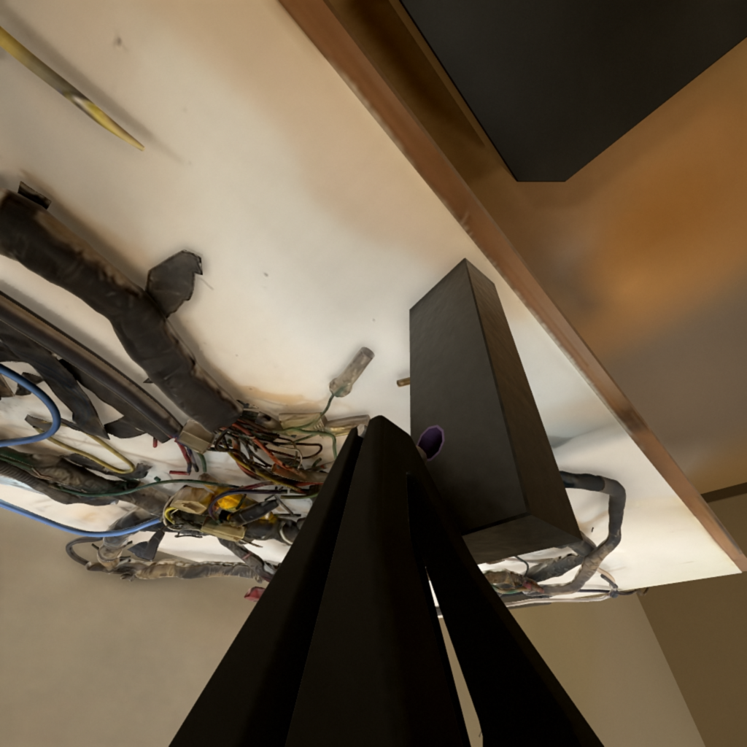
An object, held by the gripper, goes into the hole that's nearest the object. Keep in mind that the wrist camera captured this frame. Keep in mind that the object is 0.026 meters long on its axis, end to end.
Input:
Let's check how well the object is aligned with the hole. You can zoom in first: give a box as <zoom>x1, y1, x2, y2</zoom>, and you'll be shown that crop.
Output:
<zoom>330, 410, 470, 550</zoom>
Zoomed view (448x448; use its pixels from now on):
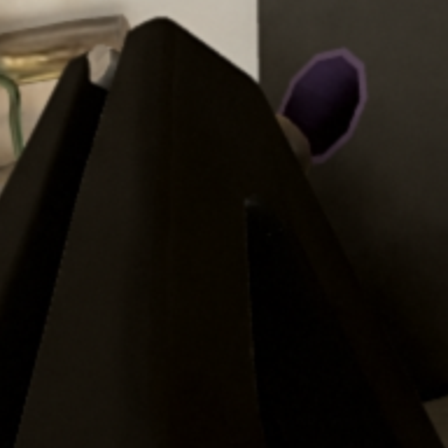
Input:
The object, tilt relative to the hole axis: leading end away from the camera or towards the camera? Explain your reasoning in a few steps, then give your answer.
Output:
Leading end at (295, 163)
20 mm back along its center line: (148, 92)
If it were straight, that would be at (122, 77)
The difference has a component of 24.8 px towards the camera
At about 5.76 px/mm, that's 24.8 / 5.76 = 4.3 mm
Its rear end leans asin(4.3 / 20) = 12° that way, so its leading end points away from the camera
=> Away
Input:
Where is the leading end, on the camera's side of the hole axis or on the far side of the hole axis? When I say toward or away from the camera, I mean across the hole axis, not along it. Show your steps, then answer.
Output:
Leading end at (295, 163), hole at (320, 106)
Gap along the axis ≈ 2.7 mm
Pushed straight in, it lands at (315, 173)
Its miss has a component of 24.9 px towards the camera
Scale that way ≈ 6.68 px/mm
Offset = 24.9 / 6.68 = 3.7 mm
=> Camera's side
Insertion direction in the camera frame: [0.79, 0.47, 0.40]
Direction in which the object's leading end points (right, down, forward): [0.68, 0.44, 0.58]
